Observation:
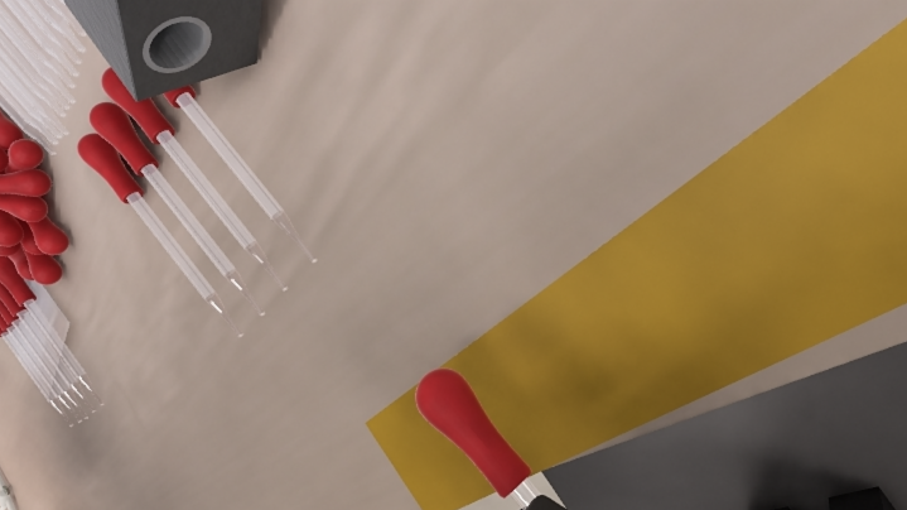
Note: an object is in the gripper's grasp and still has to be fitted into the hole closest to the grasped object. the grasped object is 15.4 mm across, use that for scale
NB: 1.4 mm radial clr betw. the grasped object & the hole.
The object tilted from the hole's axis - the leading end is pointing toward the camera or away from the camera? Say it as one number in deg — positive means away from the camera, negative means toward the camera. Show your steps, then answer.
If it were straight, the object would be seen about 91° from end-on
It's seen about 79° from end-on
Its rear end leans 91 - 79 = 12° toward the camera, so its leading end points away from the camera
=> 12
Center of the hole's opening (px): (178, 45)
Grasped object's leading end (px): (425, 375)
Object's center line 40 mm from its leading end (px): (524, 492)
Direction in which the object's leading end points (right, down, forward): [-0.65, -0.69, 0.32]

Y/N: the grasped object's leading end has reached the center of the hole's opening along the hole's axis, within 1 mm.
No
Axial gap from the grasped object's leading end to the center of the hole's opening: 125.9 mm
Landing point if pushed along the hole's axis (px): (179, 46)
